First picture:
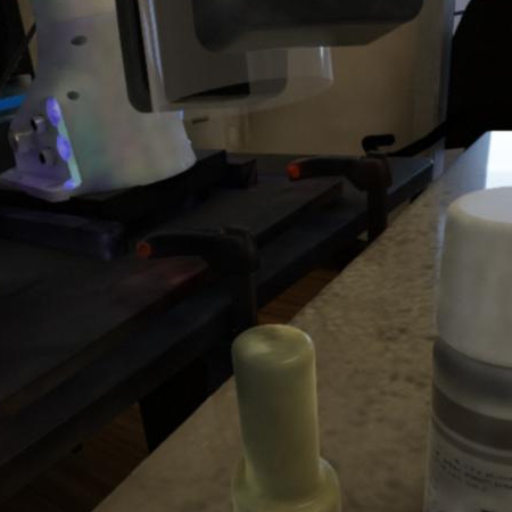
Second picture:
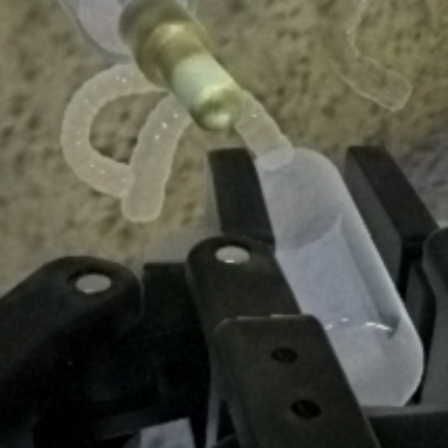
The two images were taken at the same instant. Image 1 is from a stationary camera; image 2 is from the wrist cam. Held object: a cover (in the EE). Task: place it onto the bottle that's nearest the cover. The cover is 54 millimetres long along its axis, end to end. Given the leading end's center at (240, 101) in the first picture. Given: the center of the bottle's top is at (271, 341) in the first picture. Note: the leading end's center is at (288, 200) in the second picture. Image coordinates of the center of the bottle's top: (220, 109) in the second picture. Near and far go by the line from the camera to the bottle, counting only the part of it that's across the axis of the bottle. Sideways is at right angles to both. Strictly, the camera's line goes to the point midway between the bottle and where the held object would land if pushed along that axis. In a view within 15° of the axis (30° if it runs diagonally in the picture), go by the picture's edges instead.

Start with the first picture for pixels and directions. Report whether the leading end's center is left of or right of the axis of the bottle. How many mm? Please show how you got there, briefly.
Leading end at (240, 101), bottle at (271, 341)
Gap along the axis ≈ 34.4 mm
Pushed straight on, it lands at (261, 345)
Its miss has a component of 10.0 px left
Scale that way ≈ 6.93 px/mm
Offset = 10.0 / 6.93 = 1.4 mm
Answer: Left, 1.4 mm
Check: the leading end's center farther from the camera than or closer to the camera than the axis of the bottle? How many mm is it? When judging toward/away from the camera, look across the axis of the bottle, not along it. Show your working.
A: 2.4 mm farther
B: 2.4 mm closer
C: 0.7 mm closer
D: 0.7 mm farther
The first picture: leading end at (240, 101), bottle at (271, 341)
The second picture: leading end at (288, 200), bottle at (220, 109)
Let g be the gap along the axis, d the offset away from the first picture's camera, and s the offset to the right in the first picture
s ≈ -1.4 mm
In the first picture it looks 28.9 mm out along the axis: 0.85 g + 0.52 d + 0.01 s = 28.9
In the second picture it looks 20.7 mm out along the axis: 0.57 g - 0.75 d - 0.35 s = 20.7
Solving: g = 34.5 mm, d = -0.7 mm
Answer: C
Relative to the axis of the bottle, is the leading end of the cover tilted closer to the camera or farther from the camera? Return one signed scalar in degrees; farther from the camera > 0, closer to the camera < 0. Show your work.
If it were straight, the cover would be seen about 83° from end-on
It's seen about 99° from end-on
Its tail end leans 99 - 83 = 16° farther from the camera, so its leading end points closer to the camera
Answer: -16
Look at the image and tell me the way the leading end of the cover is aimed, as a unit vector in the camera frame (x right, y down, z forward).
[0.13, 0.98, 0.16]
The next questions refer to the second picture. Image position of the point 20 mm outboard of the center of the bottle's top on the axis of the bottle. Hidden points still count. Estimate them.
(257, 154)
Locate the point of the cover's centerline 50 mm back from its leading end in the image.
(348, 357)
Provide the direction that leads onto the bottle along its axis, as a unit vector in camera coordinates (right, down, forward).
[-0.28, -0.45, 0.85]
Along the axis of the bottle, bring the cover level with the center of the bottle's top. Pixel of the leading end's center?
(221, 116)
